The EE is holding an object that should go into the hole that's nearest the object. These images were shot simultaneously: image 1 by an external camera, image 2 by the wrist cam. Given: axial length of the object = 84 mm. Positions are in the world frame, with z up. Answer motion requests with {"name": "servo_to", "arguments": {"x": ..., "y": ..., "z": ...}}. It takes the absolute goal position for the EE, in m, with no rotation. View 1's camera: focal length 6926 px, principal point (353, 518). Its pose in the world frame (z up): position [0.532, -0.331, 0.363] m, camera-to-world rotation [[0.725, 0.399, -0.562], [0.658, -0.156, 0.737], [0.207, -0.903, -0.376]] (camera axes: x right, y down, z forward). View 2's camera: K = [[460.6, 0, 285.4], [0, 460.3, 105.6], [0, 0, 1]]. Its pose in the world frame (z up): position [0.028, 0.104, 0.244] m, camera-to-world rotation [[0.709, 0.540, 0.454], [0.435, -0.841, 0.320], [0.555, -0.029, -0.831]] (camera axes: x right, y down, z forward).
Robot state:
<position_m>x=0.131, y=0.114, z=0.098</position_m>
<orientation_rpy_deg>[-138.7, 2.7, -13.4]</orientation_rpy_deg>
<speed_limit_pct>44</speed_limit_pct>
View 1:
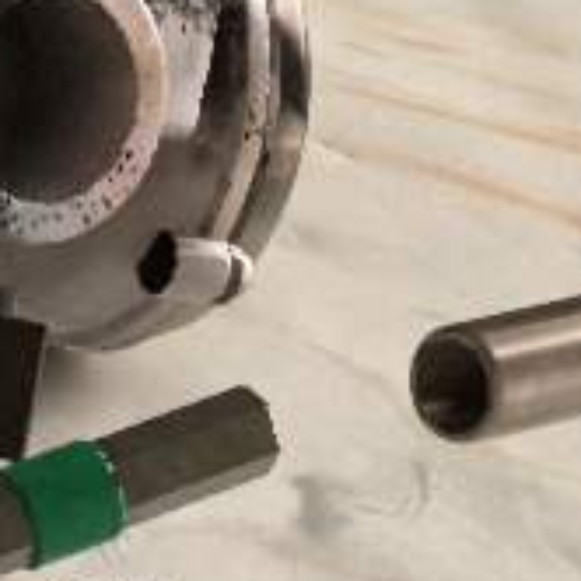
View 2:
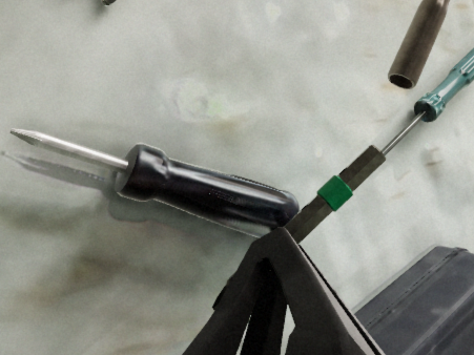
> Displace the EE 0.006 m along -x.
{"name": "servo_to", "arguments": {"x": 0.125, "y": 0.114, "z": 0.098}}

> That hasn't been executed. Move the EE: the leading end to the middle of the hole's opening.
{"name": "servo_to", "arguments": {"x": 0.129, "y": 0.146, "z": 0.096}}
